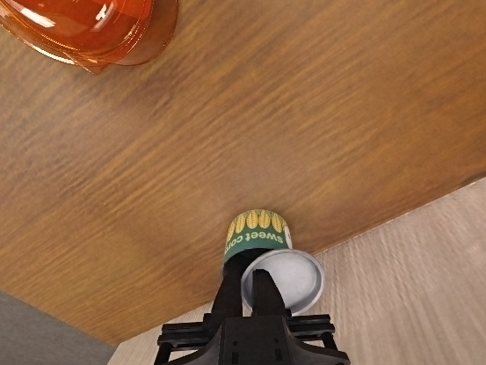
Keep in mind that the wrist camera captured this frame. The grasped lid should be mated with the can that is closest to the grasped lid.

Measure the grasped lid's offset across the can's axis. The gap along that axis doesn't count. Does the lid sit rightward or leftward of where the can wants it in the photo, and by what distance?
Rightward, 18 mm
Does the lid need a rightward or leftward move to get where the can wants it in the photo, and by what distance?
Leftward, 18 mm
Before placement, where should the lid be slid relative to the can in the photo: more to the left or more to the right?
It should be slid more to the left.
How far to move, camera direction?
3 mm away from the camera.
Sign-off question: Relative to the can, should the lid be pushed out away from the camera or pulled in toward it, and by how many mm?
Out away from the camera, 3 mm
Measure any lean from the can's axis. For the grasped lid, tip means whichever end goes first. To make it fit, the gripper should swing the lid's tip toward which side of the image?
Right
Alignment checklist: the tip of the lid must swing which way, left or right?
right
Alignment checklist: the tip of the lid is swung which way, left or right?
left
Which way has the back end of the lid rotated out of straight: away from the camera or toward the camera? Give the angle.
Toward the camera, 9°
